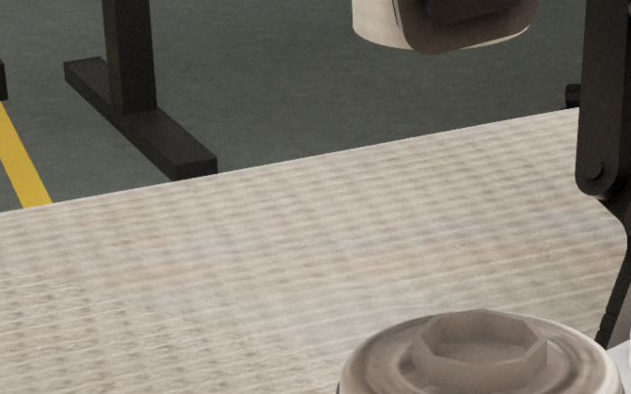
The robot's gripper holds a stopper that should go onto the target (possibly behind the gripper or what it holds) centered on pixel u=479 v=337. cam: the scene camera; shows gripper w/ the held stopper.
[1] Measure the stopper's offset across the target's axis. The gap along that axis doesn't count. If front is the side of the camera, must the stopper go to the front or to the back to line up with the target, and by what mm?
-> To the back, 2 mm.

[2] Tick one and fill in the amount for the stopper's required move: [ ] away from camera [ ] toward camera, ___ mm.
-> Away from camera, 2 mm

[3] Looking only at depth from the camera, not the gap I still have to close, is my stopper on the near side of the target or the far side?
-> It's on the near side.

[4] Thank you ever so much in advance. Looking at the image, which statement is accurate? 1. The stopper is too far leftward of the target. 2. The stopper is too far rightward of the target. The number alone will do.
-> 1
